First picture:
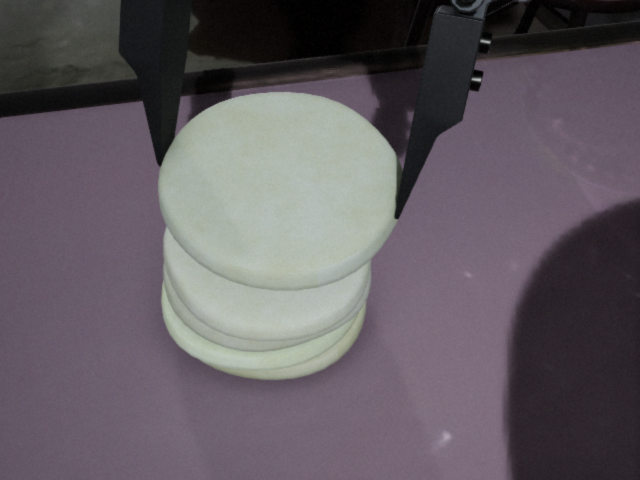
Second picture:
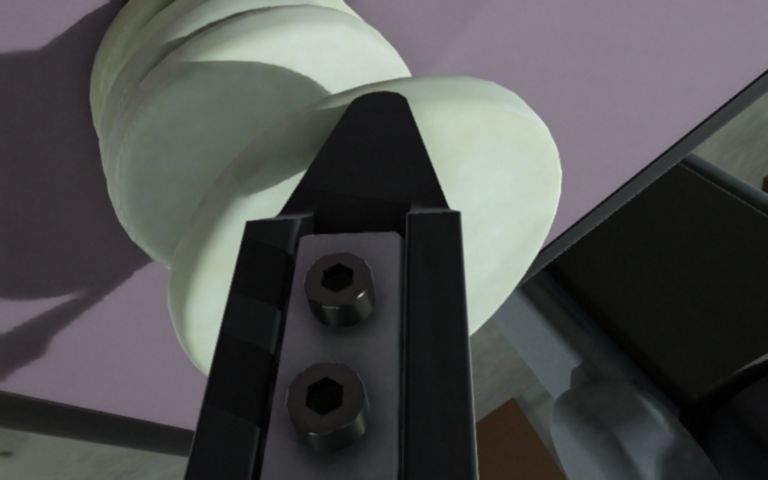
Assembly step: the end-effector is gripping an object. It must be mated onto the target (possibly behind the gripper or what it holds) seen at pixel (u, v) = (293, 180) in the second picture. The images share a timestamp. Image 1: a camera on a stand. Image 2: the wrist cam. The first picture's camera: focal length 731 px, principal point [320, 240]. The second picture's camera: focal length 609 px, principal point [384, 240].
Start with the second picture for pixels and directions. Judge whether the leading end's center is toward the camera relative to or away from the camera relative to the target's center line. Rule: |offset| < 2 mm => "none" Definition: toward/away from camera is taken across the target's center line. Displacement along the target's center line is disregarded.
toward
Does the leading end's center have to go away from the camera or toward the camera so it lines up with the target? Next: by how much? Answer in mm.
5 mm away
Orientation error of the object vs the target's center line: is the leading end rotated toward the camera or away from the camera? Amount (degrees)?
0 deg
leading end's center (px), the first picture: [281, 191]
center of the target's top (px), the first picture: [268, 238]
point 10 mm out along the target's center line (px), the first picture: [268, 219]
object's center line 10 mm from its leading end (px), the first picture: [281, 168]
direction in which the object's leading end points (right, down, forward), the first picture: [-0.04, 0.62, 0.78]
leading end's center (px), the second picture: [373, 248]
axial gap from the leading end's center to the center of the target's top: 33 mm
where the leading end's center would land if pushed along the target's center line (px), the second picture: [315, 149]
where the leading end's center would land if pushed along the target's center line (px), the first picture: [281, 257]
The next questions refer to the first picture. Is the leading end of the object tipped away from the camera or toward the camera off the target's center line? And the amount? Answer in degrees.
1 deg away
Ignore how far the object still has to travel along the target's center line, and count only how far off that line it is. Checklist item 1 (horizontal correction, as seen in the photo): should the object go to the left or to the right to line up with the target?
Left
